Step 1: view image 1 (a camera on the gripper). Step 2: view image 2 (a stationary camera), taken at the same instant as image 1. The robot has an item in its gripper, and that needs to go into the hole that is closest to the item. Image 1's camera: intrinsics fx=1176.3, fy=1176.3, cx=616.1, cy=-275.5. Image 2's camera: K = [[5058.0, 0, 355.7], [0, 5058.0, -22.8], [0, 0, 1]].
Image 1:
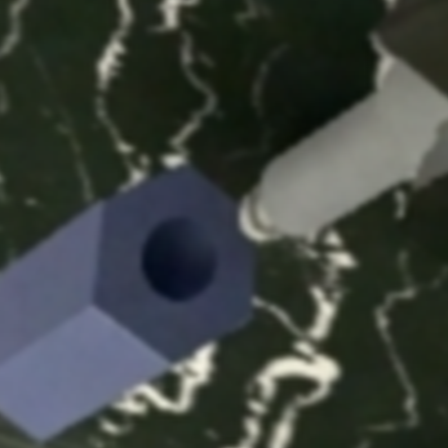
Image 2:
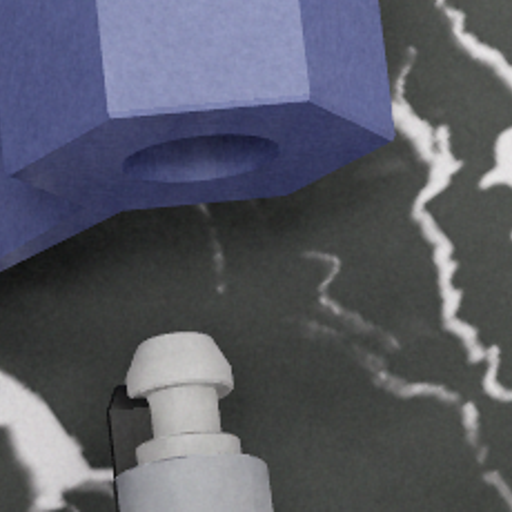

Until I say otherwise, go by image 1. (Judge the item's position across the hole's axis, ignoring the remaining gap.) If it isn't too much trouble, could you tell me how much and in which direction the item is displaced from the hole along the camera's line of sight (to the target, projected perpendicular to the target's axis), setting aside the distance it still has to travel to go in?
6.7 mm away from the camera
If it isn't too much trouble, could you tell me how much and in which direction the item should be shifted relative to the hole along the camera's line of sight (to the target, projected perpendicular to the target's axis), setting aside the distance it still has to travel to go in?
6.7 mm toward the camera
